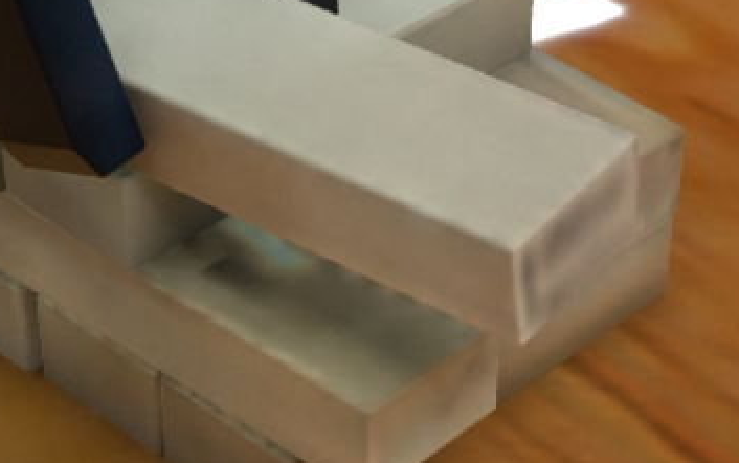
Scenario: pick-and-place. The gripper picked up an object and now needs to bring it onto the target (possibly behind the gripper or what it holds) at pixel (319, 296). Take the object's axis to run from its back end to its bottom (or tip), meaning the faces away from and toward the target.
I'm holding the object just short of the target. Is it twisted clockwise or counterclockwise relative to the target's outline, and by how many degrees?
Counterclockwise, 3 degrees.
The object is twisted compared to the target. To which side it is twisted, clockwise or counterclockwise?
Counterclockwise
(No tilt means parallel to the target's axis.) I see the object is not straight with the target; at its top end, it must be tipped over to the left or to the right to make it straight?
It must be tipped to the right.
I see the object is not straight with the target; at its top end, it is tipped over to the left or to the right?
It is tipped to the left.
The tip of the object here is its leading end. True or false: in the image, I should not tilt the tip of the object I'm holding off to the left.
False
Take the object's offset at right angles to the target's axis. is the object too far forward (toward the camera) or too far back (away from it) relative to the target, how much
too far back, 0.7 mm
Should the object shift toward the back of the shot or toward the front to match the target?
Toward the front
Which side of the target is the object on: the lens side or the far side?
the far side
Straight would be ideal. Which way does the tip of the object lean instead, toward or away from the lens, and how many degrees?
Away from the lens, 3°
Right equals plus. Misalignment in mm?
2.1 mm
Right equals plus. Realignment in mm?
-2.1 mm
